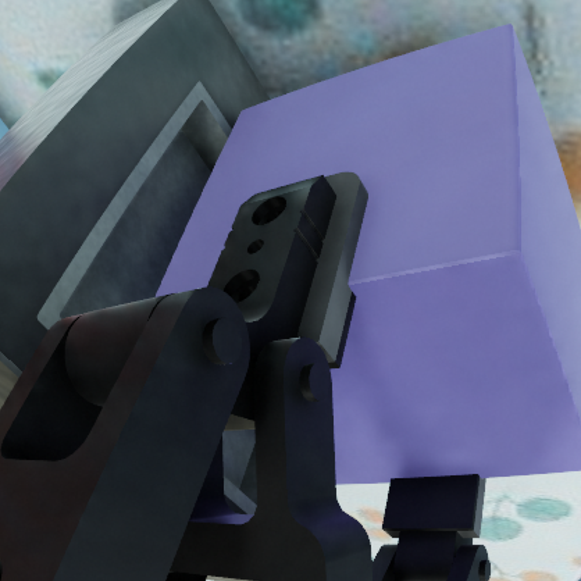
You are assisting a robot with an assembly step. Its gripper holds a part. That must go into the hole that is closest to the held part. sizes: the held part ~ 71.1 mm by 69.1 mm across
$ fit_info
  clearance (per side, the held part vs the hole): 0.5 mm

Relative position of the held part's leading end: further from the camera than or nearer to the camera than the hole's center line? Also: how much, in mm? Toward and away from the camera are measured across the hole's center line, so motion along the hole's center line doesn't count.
further, 17 mm

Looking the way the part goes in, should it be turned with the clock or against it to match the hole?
With it

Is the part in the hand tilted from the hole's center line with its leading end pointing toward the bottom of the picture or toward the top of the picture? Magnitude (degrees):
down, 1 deg
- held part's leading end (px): (278, 299)
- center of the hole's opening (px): (231, 304)
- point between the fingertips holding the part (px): (394, 315)
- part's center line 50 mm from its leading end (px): (469, 263)
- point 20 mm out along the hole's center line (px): (304, 291)
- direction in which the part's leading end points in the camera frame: [-0.86, 0.14, 0.48]
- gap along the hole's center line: 2 mm
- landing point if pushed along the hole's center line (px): (271, 300)
